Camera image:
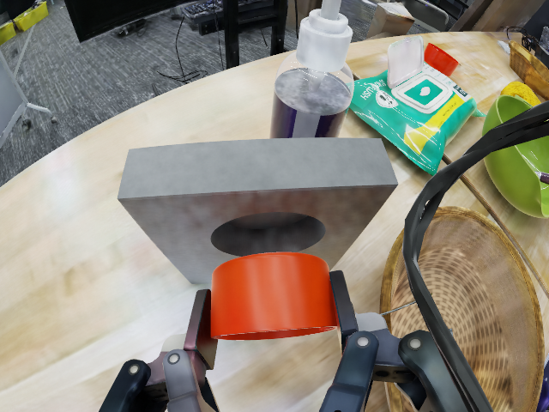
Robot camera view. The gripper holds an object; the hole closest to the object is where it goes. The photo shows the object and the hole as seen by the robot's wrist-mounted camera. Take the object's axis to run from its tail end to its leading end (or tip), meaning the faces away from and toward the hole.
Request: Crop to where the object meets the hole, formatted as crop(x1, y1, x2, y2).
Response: crop(140, 160, 350, 370)
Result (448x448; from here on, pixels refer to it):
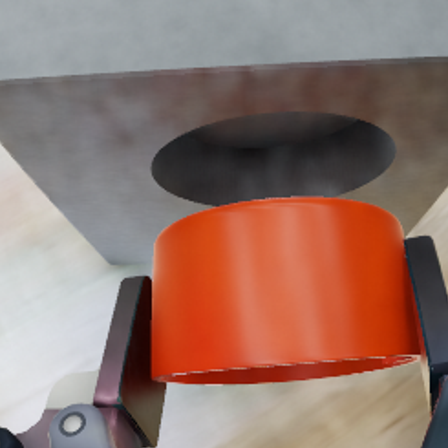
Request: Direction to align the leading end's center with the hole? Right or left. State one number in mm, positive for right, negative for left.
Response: 0.6
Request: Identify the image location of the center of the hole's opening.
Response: [274, 169]
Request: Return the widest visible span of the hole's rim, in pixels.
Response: 246
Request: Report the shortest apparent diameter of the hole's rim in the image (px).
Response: 95
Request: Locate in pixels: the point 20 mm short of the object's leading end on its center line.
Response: [284, 318]
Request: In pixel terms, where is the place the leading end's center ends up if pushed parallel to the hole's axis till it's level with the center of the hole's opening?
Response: [271, 170]
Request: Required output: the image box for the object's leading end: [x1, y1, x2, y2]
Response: [156, 193, 399, 268]
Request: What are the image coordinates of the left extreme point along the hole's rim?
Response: [153, 178]
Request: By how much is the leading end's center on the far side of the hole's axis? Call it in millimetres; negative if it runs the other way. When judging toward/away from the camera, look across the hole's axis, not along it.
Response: 0.8
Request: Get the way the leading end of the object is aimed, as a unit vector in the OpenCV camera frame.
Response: [-0.08, -0.86, 0.50]
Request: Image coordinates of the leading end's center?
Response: [277, 237]
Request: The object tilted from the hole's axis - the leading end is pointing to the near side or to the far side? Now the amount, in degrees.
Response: 1° to the far side
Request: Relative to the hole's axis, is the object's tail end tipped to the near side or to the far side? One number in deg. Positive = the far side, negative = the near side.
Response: -1
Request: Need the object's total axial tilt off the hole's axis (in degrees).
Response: 1
